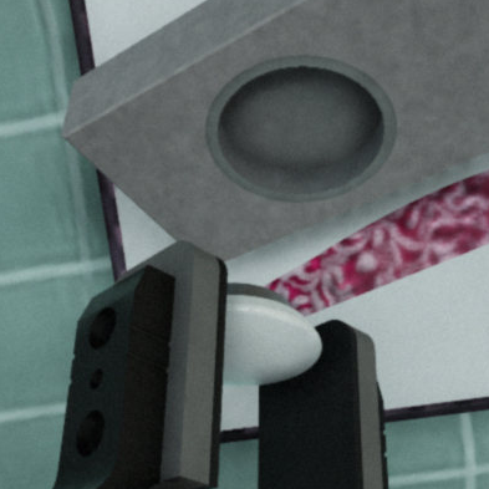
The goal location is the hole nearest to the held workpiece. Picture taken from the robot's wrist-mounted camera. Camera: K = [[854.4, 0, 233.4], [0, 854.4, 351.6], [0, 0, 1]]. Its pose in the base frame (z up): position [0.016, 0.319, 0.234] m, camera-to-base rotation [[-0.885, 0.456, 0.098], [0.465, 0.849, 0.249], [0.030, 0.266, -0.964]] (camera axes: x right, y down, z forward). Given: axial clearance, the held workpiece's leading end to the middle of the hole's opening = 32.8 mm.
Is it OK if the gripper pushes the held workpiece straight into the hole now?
No. Swing the held workpiece's tail end 8° nearer to the camera, pivoting on its leading end. Shift the held workpiece 10.5 mm to the right and 10.2 mm nearer to the camera. Then guide it straight in.
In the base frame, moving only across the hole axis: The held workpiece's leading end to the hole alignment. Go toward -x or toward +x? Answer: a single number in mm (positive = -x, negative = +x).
12.4
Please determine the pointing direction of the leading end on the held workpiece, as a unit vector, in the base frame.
[-0.39, -0.65, -0.66]
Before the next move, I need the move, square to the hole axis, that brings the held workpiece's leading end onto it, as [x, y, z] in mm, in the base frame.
[-12.4, -1.9, 7.4]
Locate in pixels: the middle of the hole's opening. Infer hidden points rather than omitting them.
(300, 135)
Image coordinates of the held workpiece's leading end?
(235, 311)
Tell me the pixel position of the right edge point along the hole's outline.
(383, 137)
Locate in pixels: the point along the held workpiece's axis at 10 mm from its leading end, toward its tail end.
(233, 363)
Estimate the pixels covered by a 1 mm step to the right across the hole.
5.5
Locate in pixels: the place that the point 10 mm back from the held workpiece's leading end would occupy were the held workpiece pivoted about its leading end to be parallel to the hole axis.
(232, 359)
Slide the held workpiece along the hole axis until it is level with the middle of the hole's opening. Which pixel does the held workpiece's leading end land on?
(243, 174)
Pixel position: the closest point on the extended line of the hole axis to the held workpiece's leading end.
(299, 275)
